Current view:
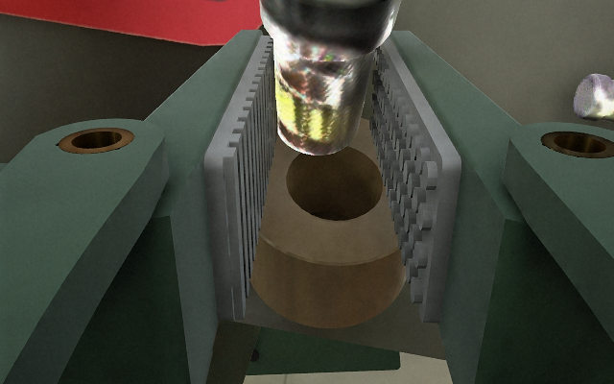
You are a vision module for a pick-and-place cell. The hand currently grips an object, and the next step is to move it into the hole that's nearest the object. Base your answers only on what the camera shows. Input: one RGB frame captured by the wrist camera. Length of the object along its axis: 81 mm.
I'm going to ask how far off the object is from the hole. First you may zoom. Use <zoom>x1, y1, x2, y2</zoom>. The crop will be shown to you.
<zoom>90, 0, 470, 380</zoom>
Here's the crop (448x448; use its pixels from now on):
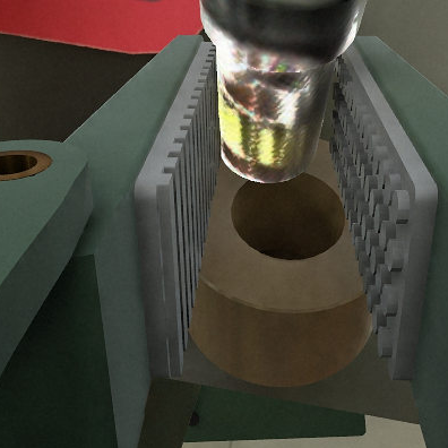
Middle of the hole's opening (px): [287, 212]
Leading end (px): [267, 141]
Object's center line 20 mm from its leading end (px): [273, 70]
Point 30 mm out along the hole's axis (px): [298, 113]
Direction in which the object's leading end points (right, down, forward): [-0.04, 0.51, 0.86]
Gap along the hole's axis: 22.4 mm
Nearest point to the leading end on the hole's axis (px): [295, 141]
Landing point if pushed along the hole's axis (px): [263, 212]
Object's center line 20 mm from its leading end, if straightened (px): [271, 60]
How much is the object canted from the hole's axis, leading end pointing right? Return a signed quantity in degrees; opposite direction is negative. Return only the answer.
-1
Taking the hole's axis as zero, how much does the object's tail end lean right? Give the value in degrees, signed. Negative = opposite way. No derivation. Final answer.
1
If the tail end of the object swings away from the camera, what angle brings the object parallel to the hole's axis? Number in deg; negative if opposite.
7
